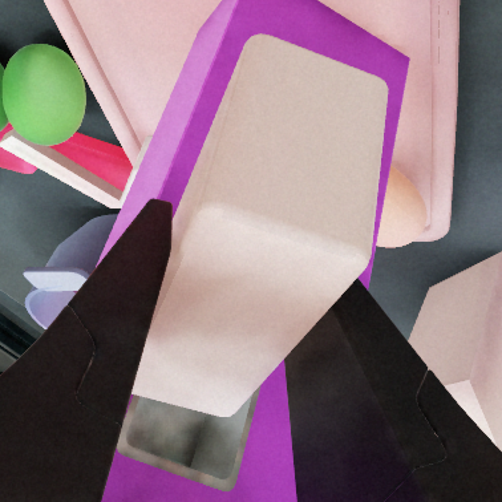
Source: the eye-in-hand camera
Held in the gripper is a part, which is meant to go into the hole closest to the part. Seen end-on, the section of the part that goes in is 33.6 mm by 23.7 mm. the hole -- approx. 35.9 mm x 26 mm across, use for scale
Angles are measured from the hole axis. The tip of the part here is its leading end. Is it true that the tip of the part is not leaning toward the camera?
Yes
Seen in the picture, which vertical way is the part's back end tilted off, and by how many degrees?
Up, 12°
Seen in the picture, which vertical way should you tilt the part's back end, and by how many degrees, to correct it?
Down, 12°
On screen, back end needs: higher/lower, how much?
Lower, 12°
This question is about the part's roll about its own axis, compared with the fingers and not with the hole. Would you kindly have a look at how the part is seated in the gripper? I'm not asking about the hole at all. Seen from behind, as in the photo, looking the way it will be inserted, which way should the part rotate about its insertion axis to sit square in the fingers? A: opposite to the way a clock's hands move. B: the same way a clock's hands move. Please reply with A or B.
A
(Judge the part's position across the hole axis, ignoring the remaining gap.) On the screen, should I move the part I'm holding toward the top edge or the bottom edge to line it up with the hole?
bottom
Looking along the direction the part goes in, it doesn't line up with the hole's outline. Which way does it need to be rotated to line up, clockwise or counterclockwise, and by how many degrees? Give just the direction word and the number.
clockwise 3
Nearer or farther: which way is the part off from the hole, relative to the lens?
Nearer
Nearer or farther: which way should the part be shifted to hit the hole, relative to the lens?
Farther
